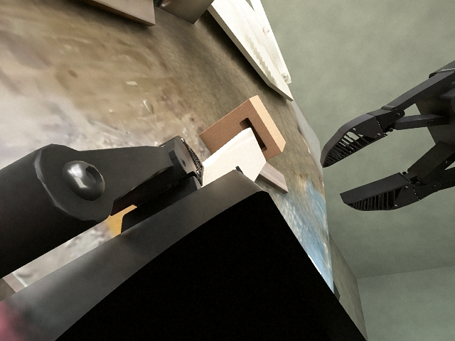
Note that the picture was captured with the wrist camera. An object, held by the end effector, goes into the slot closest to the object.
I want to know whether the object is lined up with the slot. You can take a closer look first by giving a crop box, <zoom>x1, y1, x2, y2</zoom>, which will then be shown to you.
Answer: <zoom>200, 80, 300, 180</zoom>
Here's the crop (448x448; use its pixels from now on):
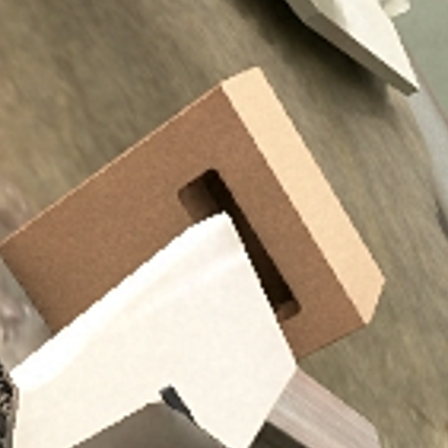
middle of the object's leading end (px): [244, 300]
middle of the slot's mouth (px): [239, 251]
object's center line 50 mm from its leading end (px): [179, 373]
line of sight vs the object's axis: 25.9°
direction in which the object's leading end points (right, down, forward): [0.40, -0.43, 0.81]
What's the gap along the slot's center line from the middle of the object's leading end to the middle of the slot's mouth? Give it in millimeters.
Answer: Unclear from this far: about 14 to 43 mm. A closer look would settle it.
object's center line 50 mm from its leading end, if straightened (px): [191, 369]
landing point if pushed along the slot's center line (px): [264, 273]
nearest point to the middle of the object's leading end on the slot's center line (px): [216, 276]
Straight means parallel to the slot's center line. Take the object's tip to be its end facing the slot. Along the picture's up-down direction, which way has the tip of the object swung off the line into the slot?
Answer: Upward
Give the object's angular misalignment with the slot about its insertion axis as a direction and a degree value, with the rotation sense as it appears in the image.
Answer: clockwise 7.9 deg
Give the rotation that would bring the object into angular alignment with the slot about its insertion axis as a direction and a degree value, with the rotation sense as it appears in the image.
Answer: anticlockwise 7.9 deg
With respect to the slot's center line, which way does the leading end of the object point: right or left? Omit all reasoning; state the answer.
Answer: right
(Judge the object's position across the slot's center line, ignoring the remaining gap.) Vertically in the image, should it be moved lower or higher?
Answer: Higher
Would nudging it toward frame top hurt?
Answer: No
